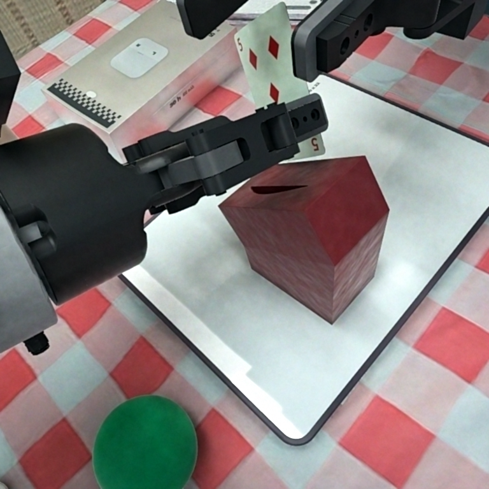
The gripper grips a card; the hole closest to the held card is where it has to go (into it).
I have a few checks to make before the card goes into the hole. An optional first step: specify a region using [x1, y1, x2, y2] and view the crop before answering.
[189, 0, 489, 300]
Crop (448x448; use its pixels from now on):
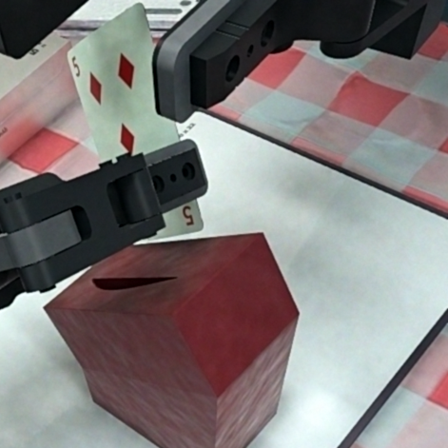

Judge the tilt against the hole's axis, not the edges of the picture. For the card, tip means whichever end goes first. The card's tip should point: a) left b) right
b

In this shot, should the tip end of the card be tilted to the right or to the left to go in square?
It should be tilted to the right.
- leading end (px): [159, 238]
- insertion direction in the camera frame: [0.50, 0.77, 0.40]
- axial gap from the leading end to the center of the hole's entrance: 3.9 mm
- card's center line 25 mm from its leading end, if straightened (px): [132, 188]
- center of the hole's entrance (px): [124, 284]
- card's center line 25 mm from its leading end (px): [142, 182]
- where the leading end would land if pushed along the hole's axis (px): [163, 245]

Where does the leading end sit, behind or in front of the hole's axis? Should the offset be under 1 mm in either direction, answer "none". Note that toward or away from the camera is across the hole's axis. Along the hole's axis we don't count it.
behind

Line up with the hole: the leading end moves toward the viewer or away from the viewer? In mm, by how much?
17.8 mm toward
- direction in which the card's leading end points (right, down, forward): [0.32, 0.91, 0.27]

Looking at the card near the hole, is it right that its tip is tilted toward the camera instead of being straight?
Yes
